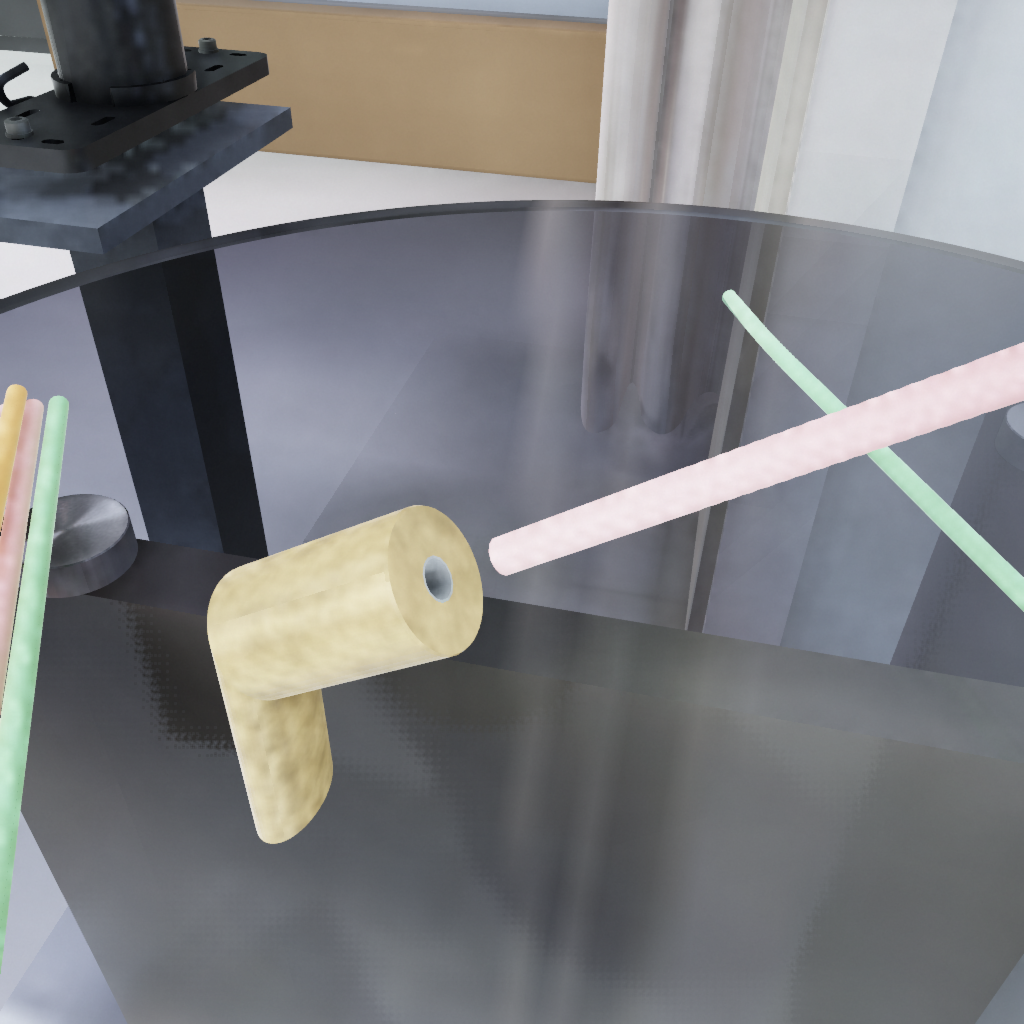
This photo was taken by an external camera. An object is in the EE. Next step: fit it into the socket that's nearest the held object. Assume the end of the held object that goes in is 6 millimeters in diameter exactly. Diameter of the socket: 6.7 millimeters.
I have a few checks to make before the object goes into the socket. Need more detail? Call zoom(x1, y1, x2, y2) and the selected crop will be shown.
zoom(340, 390, 710, 760)
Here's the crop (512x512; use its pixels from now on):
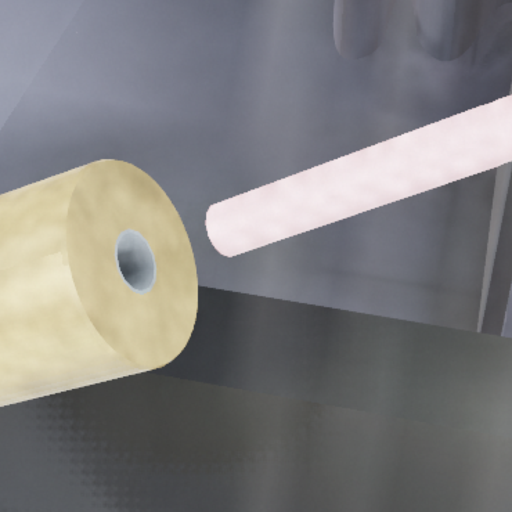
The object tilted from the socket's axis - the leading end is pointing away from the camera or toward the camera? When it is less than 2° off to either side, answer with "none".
Away
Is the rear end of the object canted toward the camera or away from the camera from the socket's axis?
Toward
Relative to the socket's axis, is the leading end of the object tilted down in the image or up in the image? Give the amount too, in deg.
Down, 2°
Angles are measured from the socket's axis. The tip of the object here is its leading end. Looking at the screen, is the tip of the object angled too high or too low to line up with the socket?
Too low
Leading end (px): (223, 230)
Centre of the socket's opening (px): (136, 261)
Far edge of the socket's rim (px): (152, 256)
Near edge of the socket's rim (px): (119, 266)
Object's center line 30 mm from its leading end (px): (469, 142)
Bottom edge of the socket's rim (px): (144, 290)
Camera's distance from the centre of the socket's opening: 14.7 cm
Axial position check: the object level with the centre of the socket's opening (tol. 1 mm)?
No
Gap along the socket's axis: 12.4 mm
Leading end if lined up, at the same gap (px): (226, 234)
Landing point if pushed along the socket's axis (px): (132, 257)
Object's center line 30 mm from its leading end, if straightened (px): (479, 152)
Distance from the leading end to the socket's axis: 0.7 mm
